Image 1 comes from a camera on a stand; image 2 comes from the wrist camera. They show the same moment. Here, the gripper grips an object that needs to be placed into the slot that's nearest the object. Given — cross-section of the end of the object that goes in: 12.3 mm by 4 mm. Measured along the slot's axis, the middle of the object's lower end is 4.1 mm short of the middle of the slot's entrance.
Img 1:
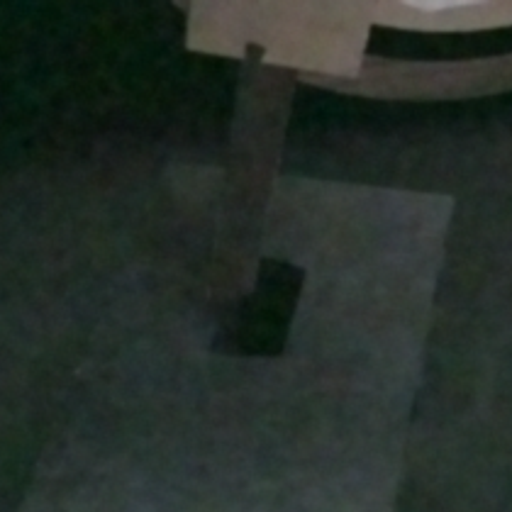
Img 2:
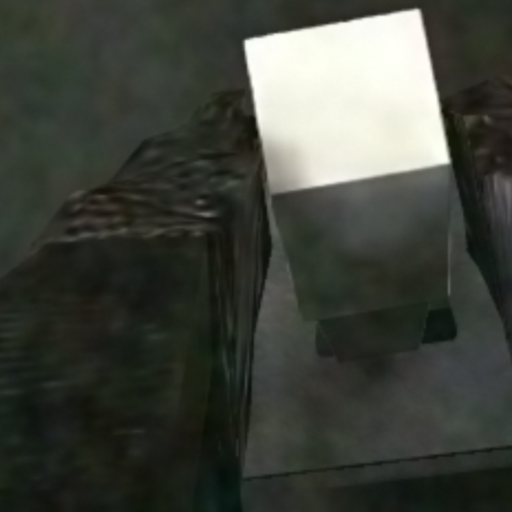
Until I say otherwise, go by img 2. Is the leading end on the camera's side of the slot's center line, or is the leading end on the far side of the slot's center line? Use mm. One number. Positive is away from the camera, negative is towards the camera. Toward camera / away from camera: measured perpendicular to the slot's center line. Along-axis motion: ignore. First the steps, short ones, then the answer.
Img 2: leading end at (375, 337), slot at (382, 316)
Img 1: leading end at (234, 268), slot at (260, 306)
Let g be the gap along the axis, d the offset away from img 2's camera, and s the offset downward in img 2
s ≈ 2.3 mm
In img 2 it looks 0.0 mm out along the axis: 0.28 g + 0.96 d - 0.02 s = 0.0
In img 1 it looks 3.4 mm out along the axis: 0.77 g + 0.53 d + 0.36 s = 3.4
Solving: g = 4.1 mm, d = -1.2 mm
So: -1.2

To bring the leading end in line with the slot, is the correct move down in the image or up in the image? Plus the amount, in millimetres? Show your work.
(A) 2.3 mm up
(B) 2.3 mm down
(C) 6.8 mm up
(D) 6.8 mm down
Leading end at (375, 337), slot at (382, 316)
Gap along the axis ≈ 4.1 mm
Pushed straight in, it lands at (386, 341)
Its miss has a component of 22.3 px down in the image
Scale that way ≈ 9.77 px/mm
Offset = 22.3 / 9.77 = 2.3 mm
So: A

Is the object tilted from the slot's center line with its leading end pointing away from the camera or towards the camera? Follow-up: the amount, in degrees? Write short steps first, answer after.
Leading end at (375, 337)
50 mm back along its center line: (355, 175)
If it were straight, that would be at (199, 287)
The difference has a component of 106.8 px towards the camera
At about 12.15 px/mm, that's 106.8 / 12.15 = 8.8 mm
Its rear end leans asin(8.8 / 50) = 10° that way, so its leading end points away from the camera
So: away, 10°

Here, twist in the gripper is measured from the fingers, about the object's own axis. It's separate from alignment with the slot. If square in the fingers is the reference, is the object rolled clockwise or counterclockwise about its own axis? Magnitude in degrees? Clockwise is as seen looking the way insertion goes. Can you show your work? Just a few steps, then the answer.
Across its leading end, its midline runs from (333, 345) to (418, 330)
Square in the fingers, that would run from (333, 340) to (418, 335)
So it's rolled about 6° counterclockwise
So: counterclockwise, 6°

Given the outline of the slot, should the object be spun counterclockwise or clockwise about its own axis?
clockwise

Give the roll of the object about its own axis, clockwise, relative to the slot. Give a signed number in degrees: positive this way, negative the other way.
-5

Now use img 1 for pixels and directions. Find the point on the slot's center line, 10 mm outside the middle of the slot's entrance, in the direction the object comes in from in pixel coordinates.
(263, 218)

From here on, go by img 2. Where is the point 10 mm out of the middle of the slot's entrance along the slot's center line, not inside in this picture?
(355, 307)

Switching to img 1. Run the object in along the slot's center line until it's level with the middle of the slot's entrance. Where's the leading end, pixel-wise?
(233, 303)

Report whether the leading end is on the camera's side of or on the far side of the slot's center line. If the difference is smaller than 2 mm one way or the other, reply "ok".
ok

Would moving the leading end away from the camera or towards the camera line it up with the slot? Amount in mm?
towards, 0.3 mm
